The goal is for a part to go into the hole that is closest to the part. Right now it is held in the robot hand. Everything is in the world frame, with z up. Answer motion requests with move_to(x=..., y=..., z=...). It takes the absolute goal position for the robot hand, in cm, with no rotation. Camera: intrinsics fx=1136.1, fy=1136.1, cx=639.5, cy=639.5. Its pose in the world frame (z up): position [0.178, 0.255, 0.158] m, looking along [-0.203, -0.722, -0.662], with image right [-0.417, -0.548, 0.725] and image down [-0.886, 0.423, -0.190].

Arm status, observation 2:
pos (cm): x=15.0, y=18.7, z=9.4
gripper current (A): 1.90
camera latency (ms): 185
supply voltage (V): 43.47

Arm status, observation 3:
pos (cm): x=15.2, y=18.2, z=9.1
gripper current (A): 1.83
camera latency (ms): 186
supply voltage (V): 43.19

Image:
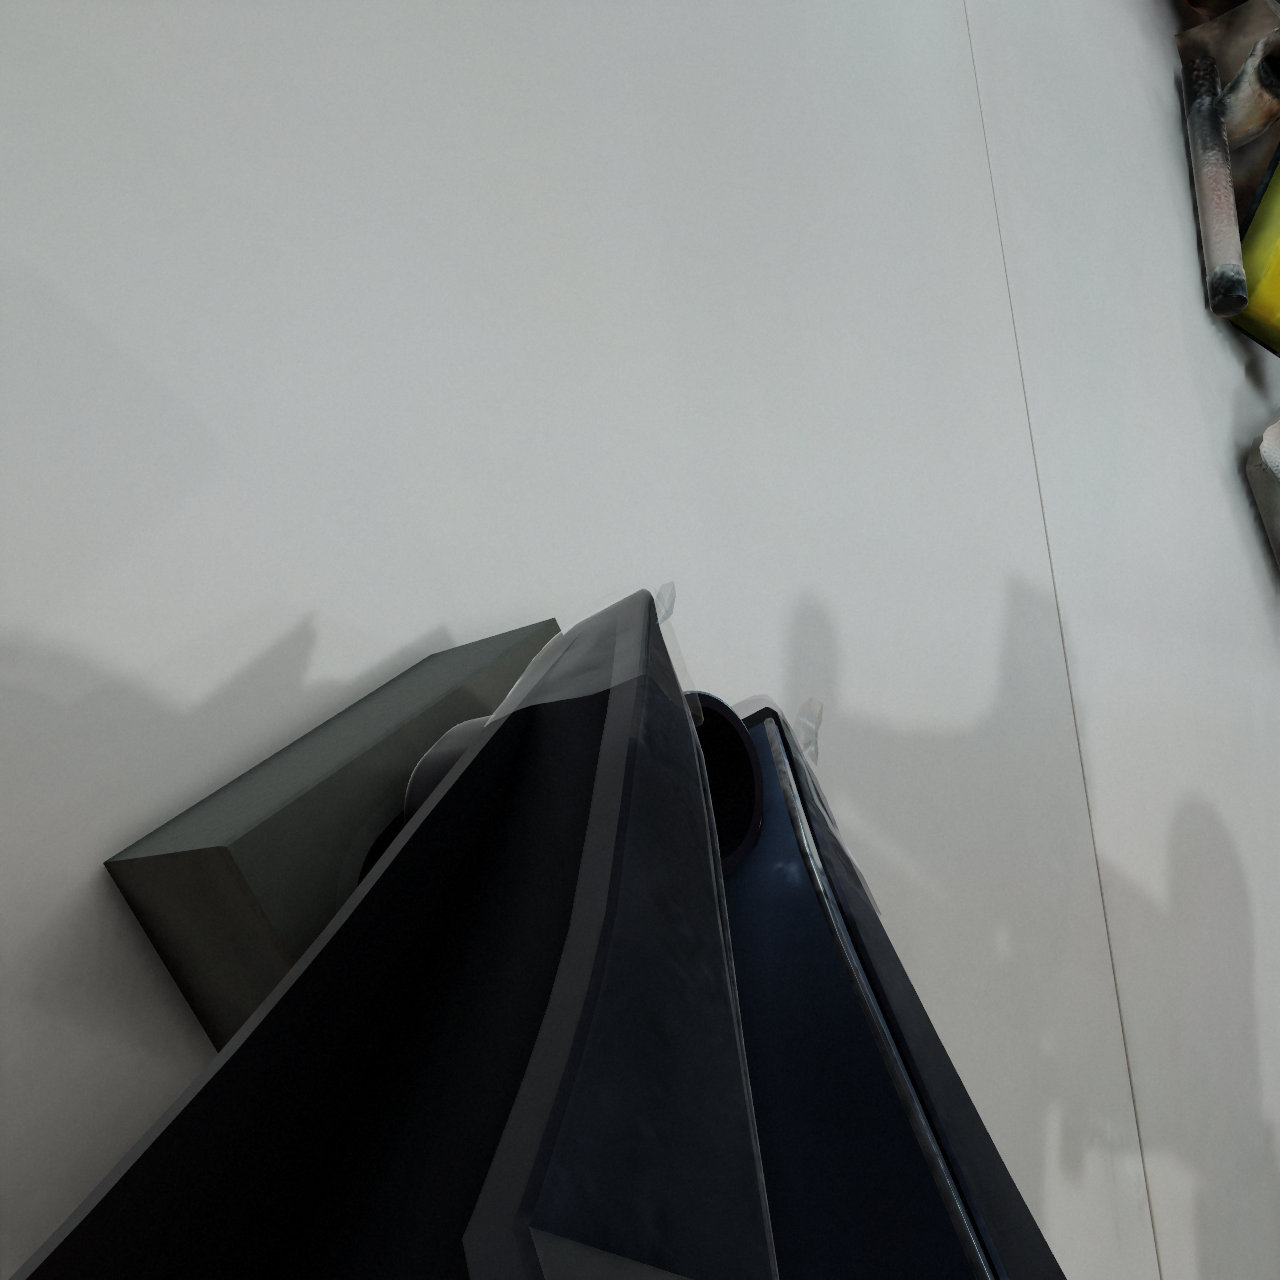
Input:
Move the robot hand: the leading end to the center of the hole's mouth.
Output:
move_to(x=14.5, y=18.5, z=8.4)
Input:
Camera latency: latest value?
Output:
186 ms
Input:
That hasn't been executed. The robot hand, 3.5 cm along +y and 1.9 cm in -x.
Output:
move_to(x=13.3, y=21.7, z=9.1)
